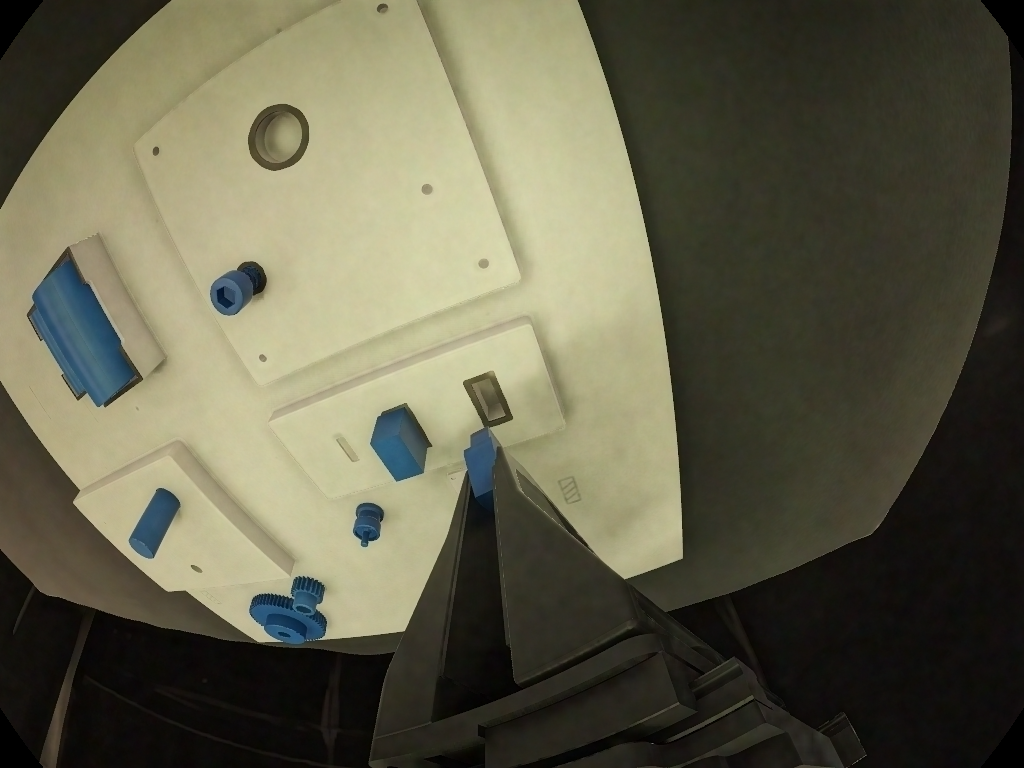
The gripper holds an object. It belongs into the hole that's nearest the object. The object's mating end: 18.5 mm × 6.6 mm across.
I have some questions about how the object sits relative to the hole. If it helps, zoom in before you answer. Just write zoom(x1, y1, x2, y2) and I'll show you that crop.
zoom(430, 350, 570, 490)
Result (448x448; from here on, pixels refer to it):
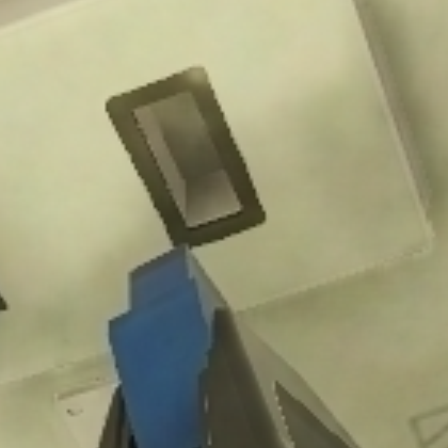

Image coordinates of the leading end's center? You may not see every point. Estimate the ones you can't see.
[203, 322]

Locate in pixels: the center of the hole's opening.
[189, 163]

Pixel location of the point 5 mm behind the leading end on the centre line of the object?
[206, 350]

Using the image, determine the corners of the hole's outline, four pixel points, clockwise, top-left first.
[129, 110], [190, 89], [245, 214], [188, 233]

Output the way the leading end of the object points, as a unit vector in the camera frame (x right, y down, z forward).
[-0.08, -0.42, 0.91]

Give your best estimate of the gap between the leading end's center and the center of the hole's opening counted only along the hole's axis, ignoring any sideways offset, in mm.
29

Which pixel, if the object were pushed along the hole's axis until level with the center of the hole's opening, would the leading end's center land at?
[187, 162]

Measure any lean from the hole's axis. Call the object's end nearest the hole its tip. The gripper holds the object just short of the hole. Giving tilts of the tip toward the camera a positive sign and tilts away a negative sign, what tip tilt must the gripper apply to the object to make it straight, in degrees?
+8°

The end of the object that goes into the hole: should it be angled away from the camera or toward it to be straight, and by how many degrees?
Toward the camera, 8°

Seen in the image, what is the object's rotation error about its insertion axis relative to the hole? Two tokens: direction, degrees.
anticlockwise 10

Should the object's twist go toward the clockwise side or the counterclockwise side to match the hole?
clockwise

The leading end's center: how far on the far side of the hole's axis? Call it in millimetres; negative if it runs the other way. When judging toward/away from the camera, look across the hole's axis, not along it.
0

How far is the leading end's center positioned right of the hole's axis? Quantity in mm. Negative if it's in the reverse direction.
0

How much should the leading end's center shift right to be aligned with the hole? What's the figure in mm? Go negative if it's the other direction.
0
